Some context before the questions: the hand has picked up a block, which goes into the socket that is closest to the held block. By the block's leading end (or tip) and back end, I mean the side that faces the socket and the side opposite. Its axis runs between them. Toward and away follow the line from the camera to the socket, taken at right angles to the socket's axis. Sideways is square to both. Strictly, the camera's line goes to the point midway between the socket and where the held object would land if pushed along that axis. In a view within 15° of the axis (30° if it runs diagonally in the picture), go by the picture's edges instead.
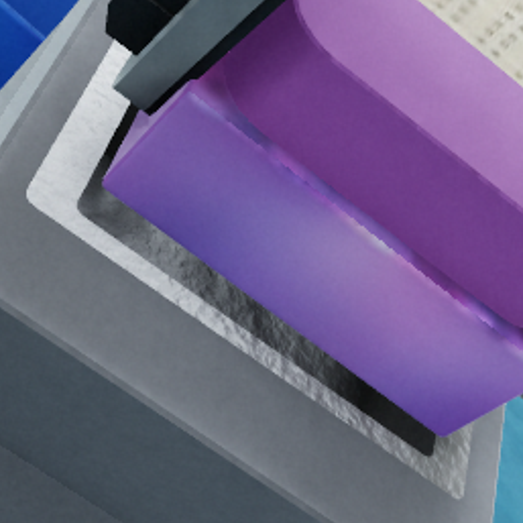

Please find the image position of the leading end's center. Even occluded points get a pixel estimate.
(297, 248)

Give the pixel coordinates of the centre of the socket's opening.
(287, 258)

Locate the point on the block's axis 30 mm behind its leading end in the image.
(444, 134)

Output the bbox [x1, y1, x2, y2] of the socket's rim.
[73, 63, 458, 462]

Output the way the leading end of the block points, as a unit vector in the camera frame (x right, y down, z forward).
[-0.57, 0.53, 0.63]

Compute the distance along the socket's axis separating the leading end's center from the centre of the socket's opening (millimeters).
2.4 mm

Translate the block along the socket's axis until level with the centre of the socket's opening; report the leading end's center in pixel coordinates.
(287, 255)

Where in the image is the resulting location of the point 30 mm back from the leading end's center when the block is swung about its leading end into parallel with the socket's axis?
(442, 145)

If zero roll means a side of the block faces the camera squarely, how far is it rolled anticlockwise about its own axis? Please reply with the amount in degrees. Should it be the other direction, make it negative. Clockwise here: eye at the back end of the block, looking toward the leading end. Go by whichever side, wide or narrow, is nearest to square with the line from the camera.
23.3

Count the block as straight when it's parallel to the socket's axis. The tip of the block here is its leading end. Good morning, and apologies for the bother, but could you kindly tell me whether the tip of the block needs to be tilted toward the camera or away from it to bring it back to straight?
Away

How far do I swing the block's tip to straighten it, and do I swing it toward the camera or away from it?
4.3°, away from the camera

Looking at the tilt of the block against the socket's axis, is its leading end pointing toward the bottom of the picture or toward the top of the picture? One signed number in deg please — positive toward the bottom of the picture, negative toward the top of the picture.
1.8

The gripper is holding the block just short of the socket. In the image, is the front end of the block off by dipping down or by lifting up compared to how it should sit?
down

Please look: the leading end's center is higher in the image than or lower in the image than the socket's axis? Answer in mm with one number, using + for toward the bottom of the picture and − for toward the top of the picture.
-0.3

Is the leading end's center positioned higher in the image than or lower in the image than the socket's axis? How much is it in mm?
higher, 0.3 mm

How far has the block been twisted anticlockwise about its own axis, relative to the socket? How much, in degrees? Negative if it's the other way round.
-1.4

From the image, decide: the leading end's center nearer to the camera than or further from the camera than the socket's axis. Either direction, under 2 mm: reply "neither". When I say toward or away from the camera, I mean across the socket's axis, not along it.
neither
